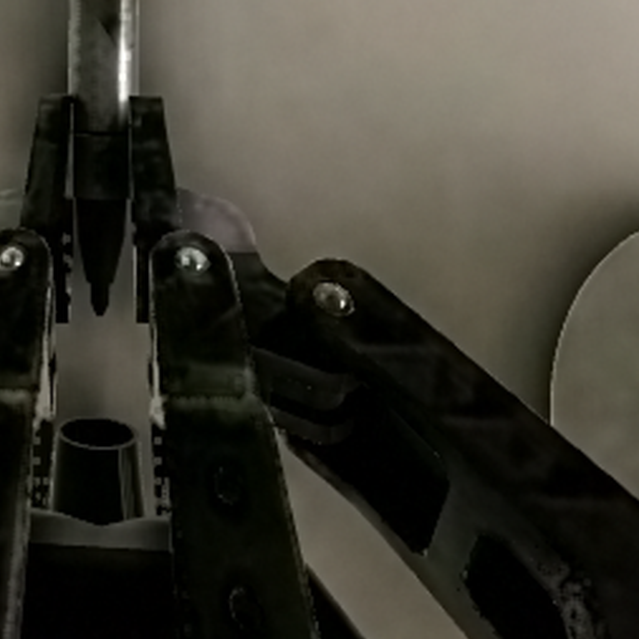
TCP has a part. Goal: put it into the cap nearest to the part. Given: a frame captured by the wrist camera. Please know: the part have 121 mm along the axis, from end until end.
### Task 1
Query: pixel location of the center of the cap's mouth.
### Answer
(97, 432)

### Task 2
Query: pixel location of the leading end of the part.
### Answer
(99, 316)

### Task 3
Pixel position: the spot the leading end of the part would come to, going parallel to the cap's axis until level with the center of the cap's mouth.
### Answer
(97, 423)

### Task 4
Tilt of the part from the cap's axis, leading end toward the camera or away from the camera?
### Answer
Away

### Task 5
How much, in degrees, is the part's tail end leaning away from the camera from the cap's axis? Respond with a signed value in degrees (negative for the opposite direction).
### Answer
-7.5

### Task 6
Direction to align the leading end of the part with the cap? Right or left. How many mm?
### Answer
0 mm

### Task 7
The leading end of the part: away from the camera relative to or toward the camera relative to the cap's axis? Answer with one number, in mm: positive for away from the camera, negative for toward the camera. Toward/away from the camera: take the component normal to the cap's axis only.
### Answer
5

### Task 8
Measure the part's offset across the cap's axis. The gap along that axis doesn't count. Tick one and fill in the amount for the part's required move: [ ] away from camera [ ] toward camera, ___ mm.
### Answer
Toward camera, 5 mm

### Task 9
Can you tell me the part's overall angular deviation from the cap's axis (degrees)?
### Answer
7.5°
